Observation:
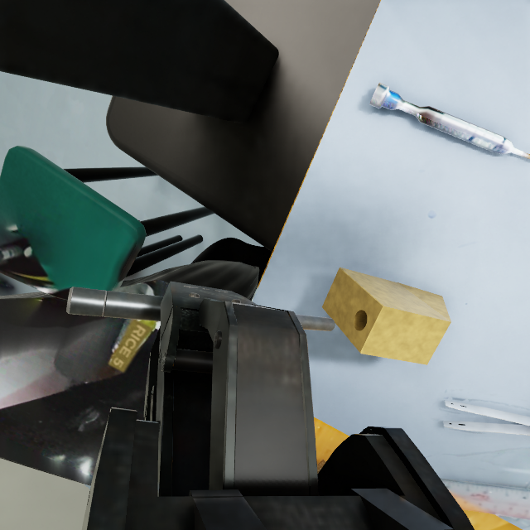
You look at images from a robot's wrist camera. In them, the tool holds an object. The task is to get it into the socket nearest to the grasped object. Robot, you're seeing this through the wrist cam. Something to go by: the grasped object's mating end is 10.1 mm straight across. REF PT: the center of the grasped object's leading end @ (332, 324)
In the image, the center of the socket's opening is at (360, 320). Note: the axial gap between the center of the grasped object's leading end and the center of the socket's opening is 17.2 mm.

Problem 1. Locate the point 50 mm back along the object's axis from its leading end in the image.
(239, 316)
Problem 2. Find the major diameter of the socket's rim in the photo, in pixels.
21 px
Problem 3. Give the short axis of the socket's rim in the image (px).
13 px
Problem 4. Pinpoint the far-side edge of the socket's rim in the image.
(354, 319)
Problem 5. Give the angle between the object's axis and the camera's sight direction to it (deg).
55 degrees
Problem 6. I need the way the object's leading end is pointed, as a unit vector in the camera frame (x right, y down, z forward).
[0.90, 0.14, 0.41]
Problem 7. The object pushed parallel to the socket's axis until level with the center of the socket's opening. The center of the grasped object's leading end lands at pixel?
(359, 330)
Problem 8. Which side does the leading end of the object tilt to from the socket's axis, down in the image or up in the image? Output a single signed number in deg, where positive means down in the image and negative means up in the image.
-5
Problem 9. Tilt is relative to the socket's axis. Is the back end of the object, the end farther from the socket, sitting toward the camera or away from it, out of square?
Toward the camera
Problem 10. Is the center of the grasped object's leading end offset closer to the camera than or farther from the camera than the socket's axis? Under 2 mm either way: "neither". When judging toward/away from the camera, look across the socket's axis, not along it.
neither
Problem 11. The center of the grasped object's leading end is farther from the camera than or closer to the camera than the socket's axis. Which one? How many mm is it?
Closer, 1 mm
